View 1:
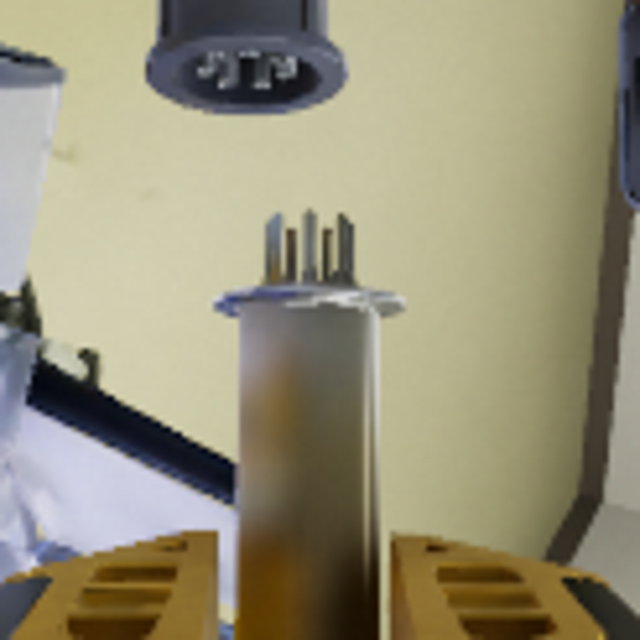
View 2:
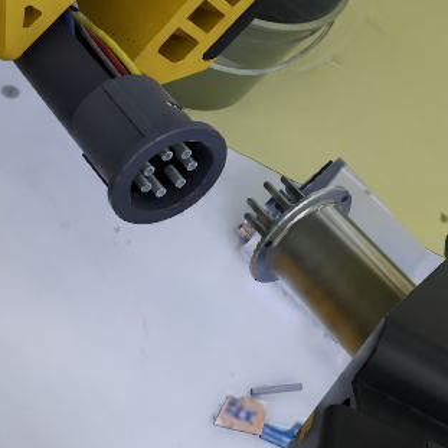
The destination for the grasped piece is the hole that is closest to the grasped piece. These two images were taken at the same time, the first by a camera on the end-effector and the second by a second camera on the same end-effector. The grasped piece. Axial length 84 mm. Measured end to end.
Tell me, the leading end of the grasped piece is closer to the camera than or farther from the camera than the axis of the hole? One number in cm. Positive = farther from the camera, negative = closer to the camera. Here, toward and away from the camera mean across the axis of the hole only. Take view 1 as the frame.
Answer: 0.96
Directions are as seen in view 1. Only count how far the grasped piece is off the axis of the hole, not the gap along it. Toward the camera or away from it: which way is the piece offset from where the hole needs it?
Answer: Away
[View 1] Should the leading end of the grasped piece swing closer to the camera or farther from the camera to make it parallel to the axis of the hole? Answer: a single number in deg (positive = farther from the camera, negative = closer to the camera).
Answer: 4
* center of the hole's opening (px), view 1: (246, 80)
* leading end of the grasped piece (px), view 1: (309, 219)
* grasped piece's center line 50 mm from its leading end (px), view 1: (307, 555)
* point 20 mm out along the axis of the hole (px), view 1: (245, 209)
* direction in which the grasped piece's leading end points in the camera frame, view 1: [0.00, -0.98, 0.18]
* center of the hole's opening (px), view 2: (172, 177)
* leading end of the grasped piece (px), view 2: (266, 196)
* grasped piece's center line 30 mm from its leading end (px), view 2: (350, 285)
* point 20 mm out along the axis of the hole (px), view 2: (220, 234)
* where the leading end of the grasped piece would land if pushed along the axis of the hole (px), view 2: (221, 147)
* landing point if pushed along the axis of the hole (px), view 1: (309, 104)
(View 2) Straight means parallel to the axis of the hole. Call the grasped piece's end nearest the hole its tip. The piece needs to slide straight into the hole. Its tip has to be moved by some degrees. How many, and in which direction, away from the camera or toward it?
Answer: 3 degrees, away from the camera.
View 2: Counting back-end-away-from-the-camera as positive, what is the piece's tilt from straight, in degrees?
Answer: 3 degrees
